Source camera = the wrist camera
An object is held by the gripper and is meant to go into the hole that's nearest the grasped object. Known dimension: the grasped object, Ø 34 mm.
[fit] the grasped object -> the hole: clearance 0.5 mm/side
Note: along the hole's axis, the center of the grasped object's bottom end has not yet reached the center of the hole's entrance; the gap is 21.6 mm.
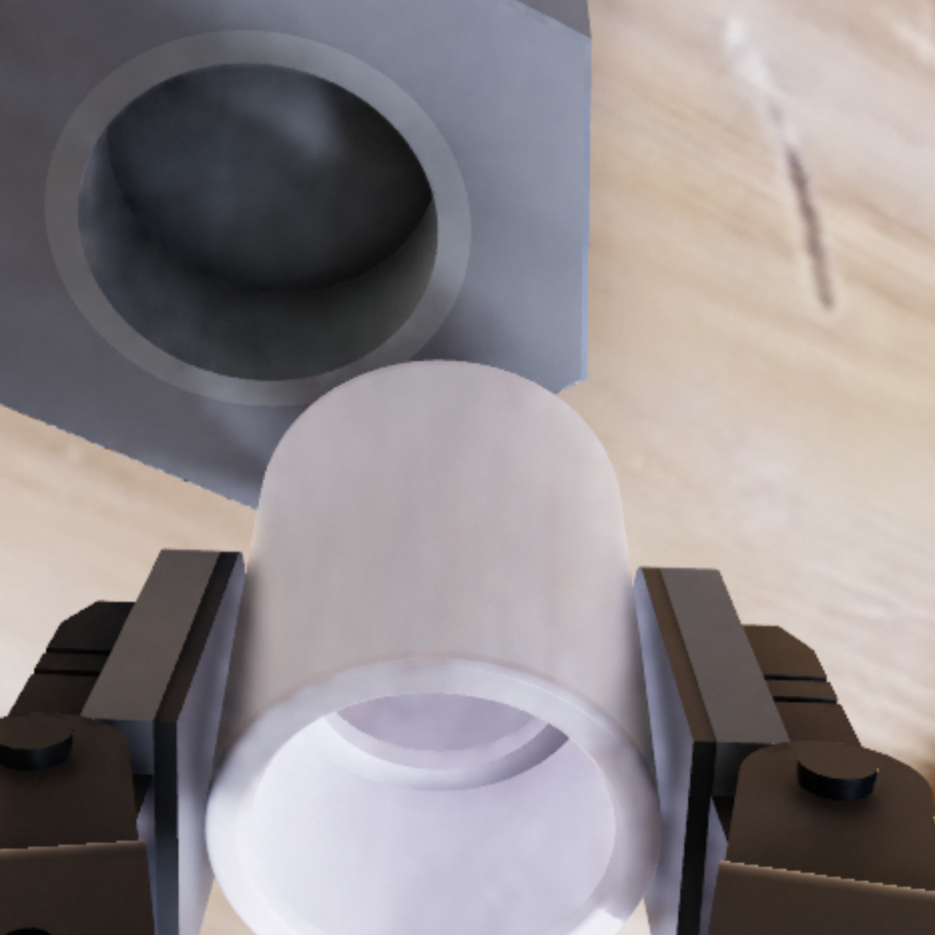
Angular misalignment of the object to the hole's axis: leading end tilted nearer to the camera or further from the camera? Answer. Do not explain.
Further

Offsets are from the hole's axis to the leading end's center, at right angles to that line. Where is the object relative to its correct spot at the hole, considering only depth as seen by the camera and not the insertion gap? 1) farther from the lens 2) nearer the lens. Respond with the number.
1

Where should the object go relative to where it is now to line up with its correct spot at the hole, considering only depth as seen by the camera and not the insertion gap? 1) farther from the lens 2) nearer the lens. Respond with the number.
2

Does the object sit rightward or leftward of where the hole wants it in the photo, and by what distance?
Rightward, 20.0 mm

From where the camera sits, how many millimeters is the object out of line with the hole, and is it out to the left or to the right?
20.0 mm, to the right

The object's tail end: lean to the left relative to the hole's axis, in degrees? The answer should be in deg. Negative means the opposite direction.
0.4
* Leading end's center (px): [440, 516]
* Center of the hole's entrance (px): [258, 231]
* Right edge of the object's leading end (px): [618, 535]
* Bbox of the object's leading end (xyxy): [260, 357, 620, 658]
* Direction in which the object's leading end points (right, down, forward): [0.02, -0.54, 0.84]
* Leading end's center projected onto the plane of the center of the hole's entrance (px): [443, 386]
